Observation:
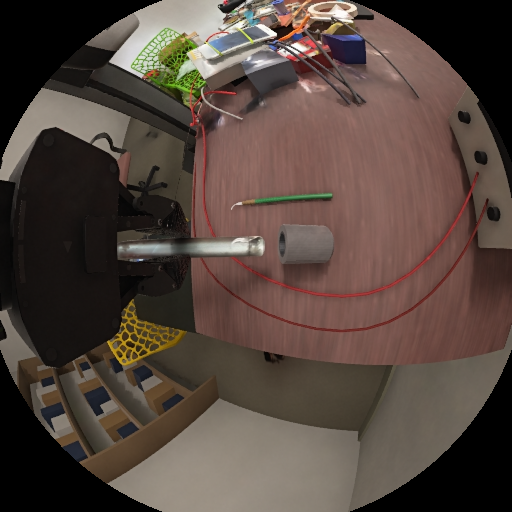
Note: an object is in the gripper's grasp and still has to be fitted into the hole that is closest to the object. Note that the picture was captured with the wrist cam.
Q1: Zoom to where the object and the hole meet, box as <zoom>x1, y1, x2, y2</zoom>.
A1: <zoom>170, 160, 310, 300</zoom>
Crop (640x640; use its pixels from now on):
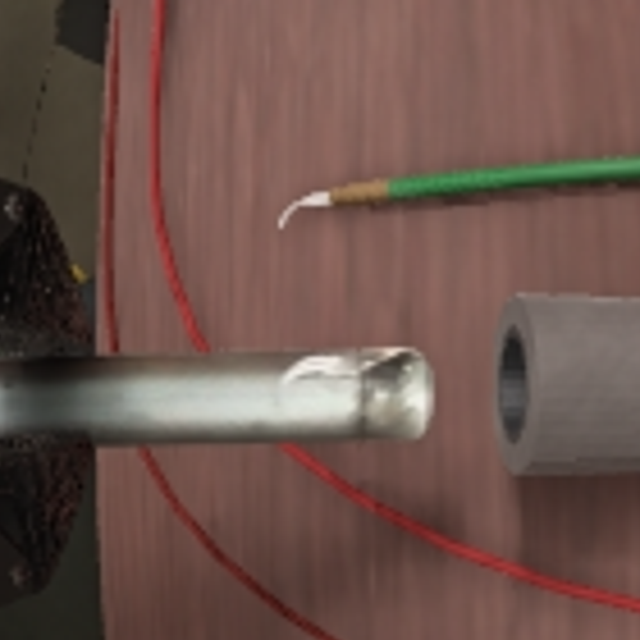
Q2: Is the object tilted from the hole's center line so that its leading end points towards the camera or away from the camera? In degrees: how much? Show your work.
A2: If it were straight, the object would be seen about 81° from end-on
It's seen about 80° from end-on
Its rear end leans 81 - 80 = 1° towards the camera, so its leading end points away from the camera
Answer: 1° away
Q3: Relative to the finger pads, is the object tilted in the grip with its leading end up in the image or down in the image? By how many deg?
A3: 0°
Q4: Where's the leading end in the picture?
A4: (427, 394)
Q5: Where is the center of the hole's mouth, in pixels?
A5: (512, 384)
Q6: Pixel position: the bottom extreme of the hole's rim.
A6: (512, 434)
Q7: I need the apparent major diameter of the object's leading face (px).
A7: 81
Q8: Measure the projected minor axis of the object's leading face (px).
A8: 15
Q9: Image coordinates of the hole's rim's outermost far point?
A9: (500, 385)
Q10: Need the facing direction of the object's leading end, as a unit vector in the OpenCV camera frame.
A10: [0.99, -0.02, 0.14]
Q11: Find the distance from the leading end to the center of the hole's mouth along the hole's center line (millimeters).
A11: 18.1
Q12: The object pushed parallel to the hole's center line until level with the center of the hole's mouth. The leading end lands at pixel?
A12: (501, 393)
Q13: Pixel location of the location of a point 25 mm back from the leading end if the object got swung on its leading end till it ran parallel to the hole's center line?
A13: (322, 395)
